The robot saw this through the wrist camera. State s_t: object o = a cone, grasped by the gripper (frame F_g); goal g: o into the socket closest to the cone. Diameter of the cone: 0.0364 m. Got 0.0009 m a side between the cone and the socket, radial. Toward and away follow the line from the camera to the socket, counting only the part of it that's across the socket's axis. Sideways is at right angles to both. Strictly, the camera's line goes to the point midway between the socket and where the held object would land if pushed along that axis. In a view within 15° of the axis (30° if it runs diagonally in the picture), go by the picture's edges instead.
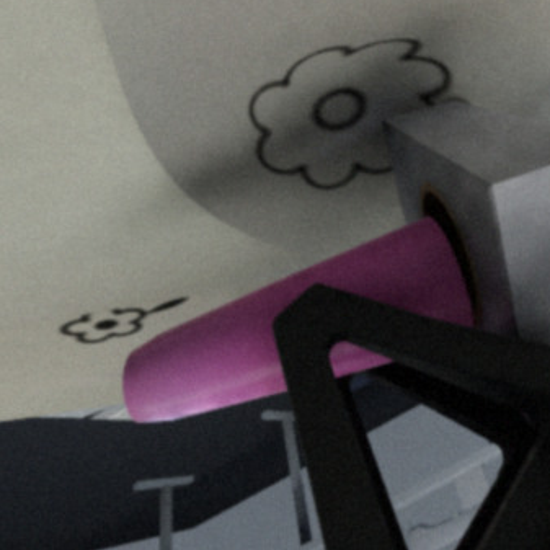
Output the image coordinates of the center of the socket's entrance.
(446, 251)

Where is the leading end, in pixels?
(445, 275)

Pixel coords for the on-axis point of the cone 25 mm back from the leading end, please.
(365, 304)

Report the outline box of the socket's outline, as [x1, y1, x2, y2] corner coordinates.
[422, 191, 477, 315]

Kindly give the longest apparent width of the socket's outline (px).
133

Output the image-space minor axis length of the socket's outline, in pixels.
31

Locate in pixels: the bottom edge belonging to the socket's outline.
(470, 315)

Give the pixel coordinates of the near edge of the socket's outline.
(462, 243)

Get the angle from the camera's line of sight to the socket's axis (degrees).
76

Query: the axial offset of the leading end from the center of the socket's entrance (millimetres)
3

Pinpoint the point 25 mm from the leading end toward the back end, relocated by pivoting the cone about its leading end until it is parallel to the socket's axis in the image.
(366, 306)

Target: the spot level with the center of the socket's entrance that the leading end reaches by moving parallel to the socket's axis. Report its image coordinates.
(454, 272)

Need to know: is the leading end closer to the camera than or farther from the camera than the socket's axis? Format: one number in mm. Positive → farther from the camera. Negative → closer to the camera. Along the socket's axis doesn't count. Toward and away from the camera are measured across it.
0

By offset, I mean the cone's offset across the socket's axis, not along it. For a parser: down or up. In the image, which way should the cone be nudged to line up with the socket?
up

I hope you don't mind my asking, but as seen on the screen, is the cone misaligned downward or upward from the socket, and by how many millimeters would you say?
Downward, 6 mm

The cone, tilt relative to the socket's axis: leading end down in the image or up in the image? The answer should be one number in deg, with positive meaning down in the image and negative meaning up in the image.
1
